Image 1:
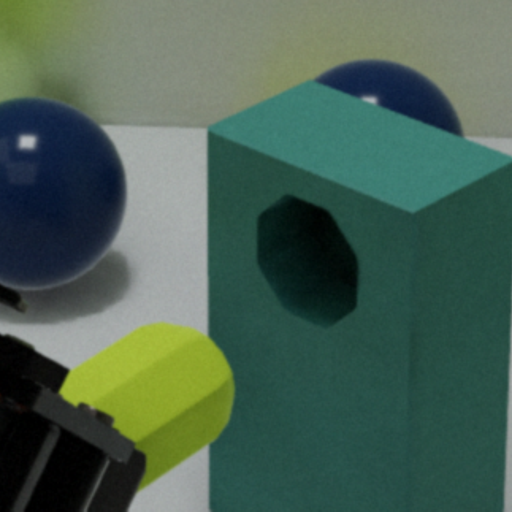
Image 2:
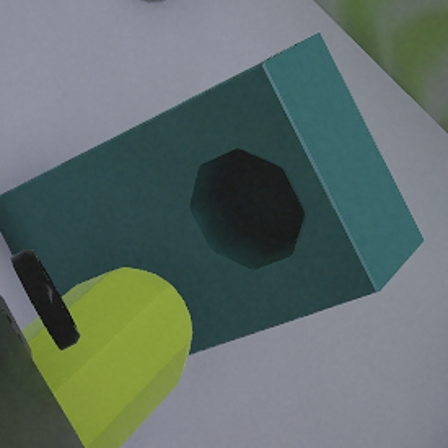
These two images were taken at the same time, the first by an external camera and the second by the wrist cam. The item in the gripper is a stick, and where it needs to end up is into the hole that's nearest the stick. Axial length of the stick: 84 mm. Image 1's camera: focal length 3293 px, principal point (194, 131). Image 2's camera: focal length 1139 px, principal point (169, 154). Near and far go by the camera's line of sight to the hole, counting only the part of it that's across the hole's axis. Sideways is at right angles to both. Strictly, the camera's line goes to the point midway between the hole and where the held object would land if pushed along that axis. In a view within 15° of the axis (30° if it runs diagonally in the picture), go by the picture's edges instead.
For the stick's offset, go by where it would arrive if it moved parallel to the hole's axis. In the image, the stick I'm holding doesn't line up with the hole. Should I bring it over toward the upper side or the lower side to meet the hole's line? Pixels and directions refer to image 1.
upper
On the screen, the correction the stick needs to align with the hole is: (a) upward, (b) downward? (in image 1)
(a) upward
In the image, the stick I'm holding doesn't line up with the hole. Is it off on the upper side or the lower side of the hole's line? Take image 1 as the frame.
lower
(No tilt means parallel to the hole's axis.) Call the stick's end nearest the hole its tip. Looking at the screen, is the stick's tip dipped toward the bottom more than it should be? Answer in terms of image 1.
No
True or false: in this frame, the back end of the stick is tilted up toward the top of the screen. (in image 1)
False
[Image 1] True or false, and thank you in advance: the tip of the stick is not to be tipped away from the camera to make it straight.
True
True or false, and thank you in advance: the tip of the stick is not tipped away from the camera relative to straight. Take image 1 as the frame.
False
